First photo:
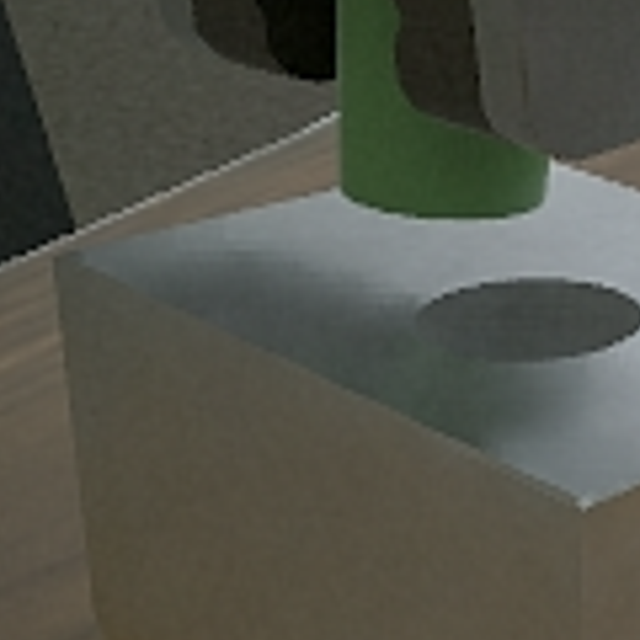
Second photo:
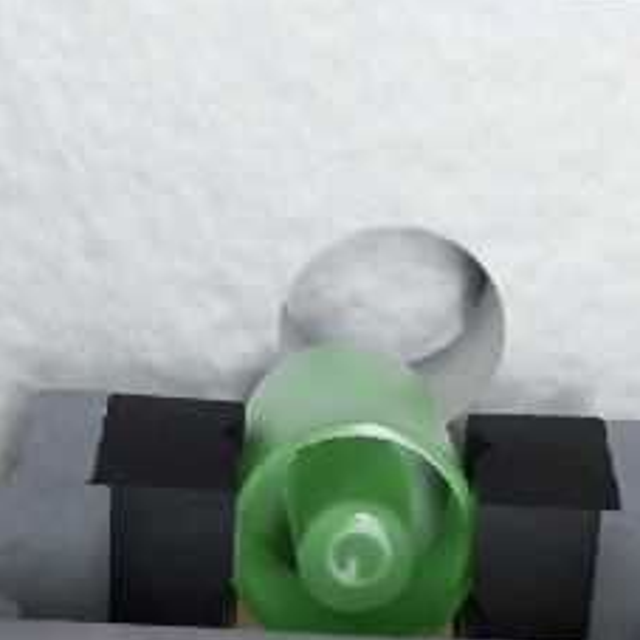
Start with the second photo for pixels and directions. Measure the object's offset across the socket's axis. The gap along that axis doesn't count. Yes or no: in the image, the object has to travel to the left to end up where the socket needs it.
No
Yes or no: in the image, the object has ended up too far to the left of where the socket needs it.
Yes
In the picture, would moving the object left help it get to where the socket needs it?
No
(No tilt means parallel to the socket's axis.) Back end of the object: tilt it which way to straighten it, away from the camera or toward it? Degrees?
Away from the camera, 5.8°
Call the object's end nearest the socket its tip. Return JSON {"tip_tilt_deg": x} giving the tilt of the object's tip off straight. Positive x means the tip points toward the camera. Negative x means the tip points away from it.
{"tip_tilt_deg": -5.8}
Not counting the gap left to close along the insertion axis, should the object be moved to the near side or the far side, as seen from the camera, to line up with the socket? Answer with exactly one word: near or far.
near
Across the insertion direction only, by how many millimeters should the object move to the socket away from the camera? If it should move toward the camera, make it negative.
-4.2 mm
